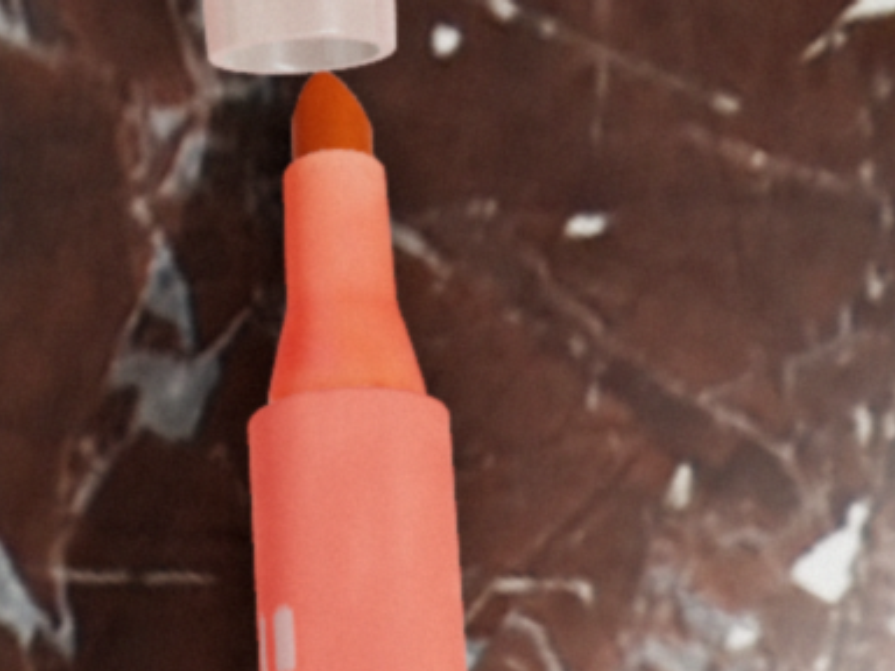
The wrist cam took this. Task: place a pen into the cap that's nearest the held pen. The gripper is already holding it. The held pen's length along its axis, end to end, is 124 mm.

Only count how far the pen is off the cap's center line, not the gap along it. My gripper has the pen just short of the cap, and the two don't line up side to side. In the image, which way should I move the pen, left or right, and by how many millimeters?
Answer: Left, 2 mm
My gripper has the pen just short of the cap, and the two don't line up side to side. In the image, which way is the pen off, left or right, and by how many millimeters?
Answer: Right, 2 mm
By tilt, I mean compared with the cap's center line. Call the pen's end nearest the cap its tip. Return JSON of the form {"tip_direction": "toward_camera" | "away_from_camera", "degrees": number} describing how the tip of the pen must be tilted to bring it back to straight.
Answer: {"tip_direction": "toward_camera", "degrees": 20.8}
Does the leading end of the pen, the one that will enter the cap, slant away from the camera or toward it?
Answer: away
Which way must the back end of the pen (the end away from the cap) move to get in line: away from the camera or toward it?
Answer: Away from the camera
